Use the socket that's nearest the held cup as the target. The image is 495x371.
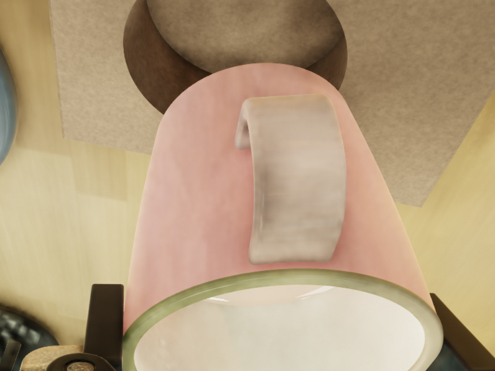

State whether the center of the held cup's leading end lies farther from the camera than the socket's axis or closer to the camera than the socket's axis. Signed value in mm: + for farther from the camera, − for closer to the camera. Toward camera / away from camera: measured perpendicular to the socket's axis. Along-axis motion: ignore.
4.3

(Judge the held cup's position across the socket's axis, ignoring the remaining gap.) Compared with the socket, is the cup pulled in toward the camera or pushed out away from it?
Pushed out

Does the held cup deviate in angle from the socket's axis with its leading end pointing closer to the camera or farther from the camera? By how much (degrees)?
farther, 3°

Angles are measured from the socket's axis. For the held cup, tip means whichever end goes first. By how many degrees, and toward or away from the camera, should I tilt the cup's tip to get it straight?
3 degrees, toward the camera.

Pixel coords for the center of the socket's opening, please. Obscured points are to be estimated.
(230,60)

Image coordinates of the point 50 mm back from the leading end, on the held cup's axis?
(267,298)

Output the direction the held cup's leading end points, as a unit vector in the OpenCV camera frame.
[0.03, -0.85, 0.53]

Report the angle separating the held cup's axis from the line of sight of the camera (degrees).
45°

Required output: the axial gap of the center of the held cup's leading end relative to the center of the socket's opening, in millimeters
21.4 mm

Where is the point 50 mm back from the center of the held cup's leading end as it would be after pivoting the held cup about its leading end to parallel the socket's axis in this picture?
(216,297)

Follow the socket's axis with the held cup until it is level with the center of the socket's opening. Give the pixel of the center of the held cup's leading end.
(263,80)
